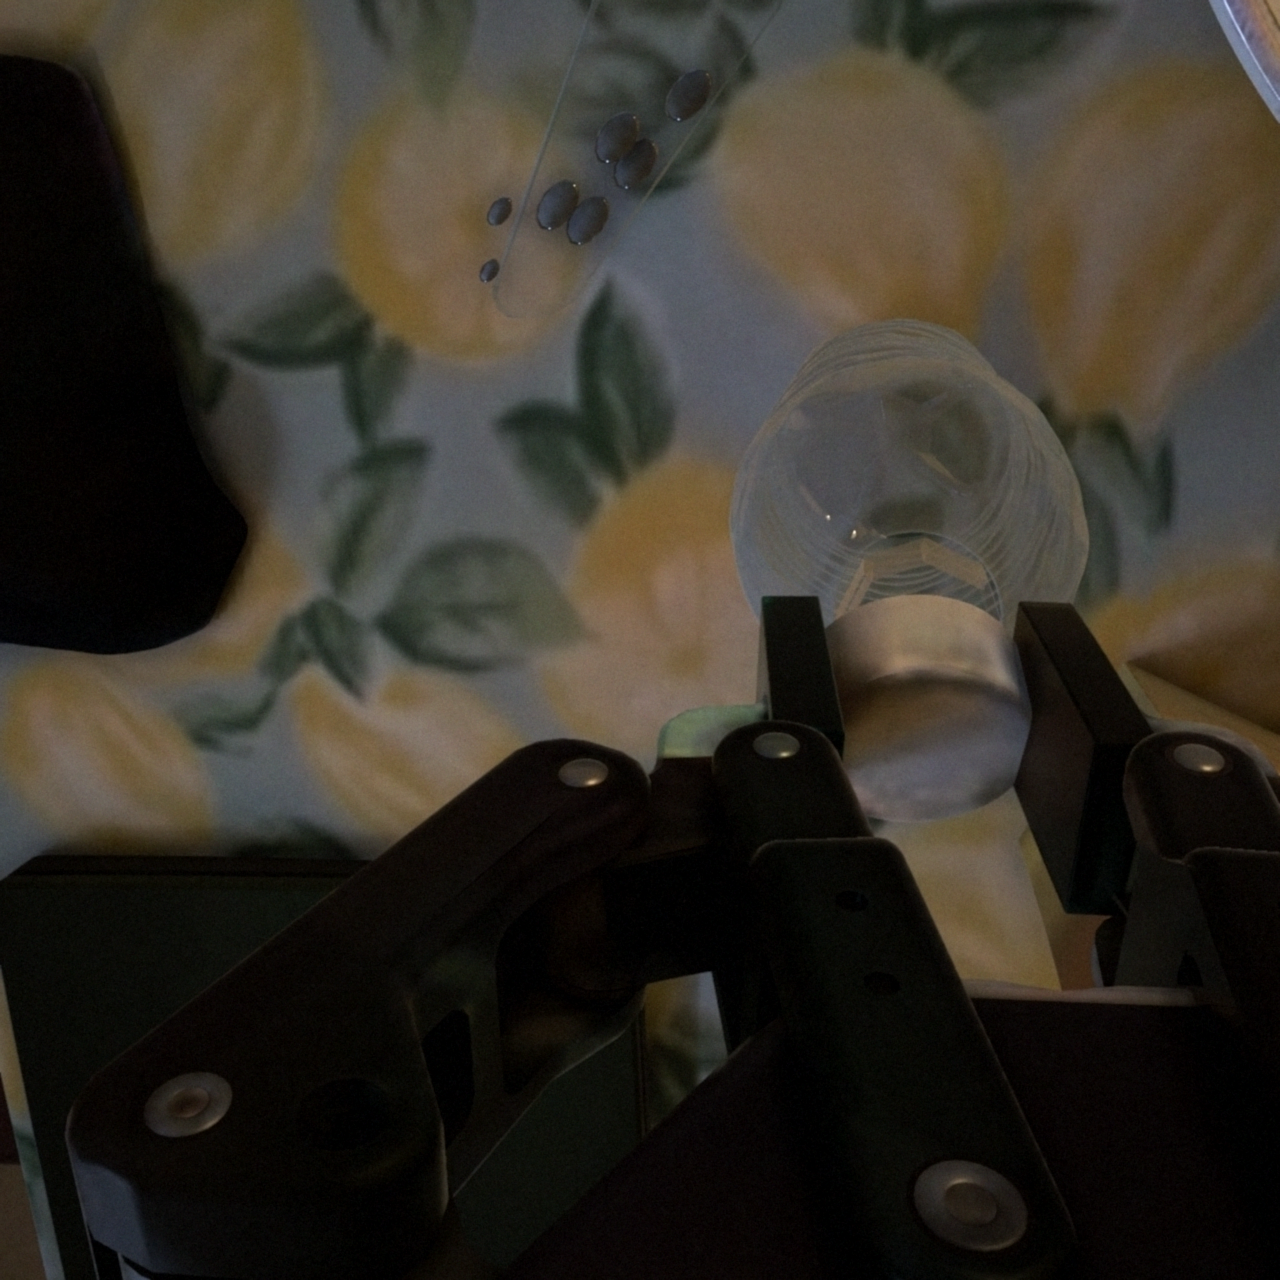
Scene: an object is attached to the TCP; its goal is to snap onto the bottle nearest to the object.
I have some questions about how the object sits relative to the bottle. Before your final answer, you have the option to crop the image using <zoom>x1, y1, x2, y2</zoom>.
<zoom>720, 570, 1080, 930</zoom>
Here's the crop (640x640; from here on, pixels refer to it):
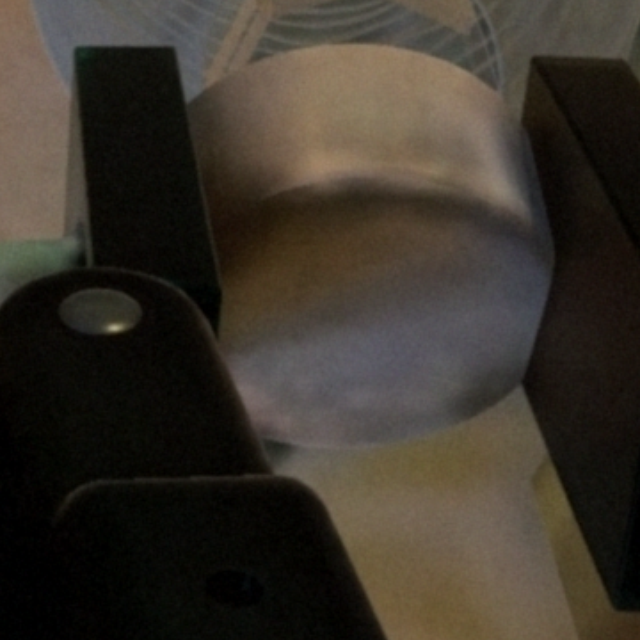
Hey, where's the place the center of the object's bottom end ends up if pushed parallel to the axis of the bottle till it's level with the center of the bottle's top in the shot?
[331, 140]
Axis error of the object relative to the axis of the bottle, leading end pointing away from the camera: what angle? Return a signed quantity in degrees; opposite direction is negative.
-26.8
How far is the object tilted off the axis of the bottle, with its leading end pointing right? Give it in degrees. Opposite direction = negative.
-1.2
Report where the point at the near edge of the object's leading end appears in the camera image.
[318, 35]
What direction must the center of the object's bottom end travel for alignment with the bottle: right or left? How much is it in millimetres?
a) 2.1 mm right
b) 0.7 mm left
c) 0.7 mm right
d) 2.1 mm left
a
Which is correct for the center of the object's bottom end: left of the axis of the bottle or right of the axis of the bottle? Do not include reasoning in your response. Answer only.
Left
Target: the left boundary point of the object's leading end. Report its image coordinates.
[141, 207]
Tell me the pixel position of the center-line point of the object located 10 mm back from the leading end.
[349, 281]
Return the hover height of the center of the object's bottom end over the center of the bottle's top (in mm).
10.7
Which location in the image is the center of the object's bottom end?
[335, 182]
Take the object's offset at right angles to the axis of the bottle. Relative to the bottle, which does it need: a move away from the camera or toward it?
toward
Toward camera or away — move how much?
1.7 mm toward the camera.
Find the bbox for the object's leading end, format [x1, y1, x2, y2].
[140, 34, 532, 314]
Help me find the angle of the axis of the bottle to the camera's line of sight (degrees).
16.1
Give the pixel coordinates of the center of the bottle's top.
[356, 116]
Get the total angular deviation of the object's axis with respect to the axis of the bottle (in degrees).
26.9
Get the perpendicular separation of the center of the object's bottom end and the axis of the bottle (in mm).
2.7
